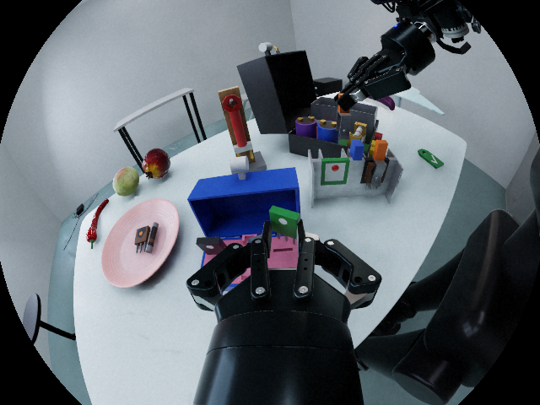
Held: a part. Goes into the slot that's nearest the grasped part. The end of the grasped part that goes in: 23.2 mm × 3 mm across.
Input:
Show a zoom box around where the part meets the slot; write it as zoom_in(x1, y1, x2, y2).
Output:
zoom_in(240, 180, 340, 280)
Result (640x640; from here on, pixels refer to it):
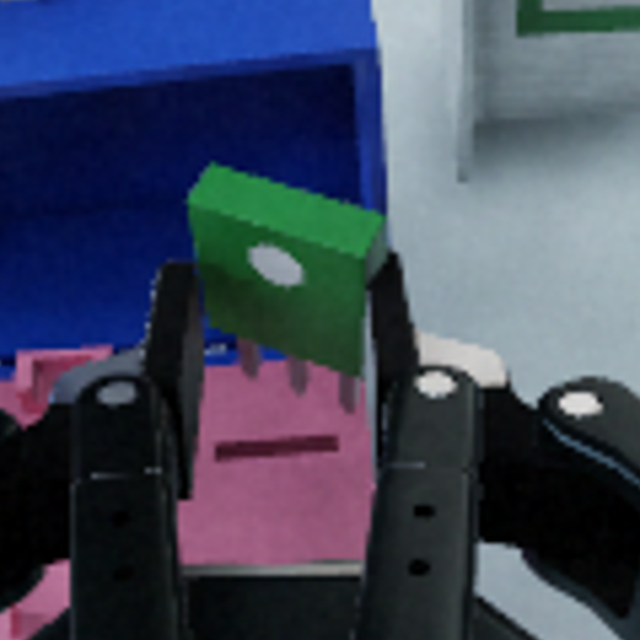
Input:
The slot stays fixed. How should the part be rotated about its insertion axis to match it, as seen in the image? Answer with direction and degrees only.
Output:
counterclockwise 27 degrees
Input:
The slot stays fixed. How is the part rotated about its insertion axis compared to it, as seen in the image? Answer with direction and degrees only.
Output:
clockwise 27 degrees
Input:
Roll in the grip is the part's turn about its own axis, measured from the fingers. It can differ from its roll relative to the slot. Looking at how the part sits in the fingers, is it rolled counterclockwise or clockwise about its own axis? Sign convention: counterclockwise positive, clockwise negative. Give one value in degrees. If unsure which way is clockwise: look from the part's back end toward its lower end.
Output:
-26
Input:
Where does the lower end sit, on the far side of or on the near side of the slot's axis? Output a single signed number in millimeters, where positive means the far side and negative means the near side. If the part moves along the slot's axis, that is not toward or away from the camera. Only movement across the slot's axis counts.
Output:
1
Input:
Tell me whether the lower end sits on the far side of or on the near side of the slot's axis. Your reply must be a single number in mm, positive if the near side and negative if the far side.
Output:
-1
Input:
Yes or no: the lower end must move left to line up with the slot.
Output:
yes
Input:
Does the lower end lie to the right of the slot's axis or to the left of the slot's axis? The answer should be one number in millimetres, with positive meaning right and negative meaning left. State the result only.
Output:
6
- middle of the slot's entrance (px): (275,447)
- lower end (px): (300,395)
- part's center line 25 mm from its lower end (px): (294,318)
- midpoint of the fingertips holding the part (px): (281,302)
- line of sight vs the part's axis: 32°
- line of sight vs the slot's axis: 29°
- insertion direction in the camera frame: [0.14, 0.68, 0.72]
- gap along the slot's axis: 16 mm
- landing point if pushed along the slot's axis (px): (306,437)
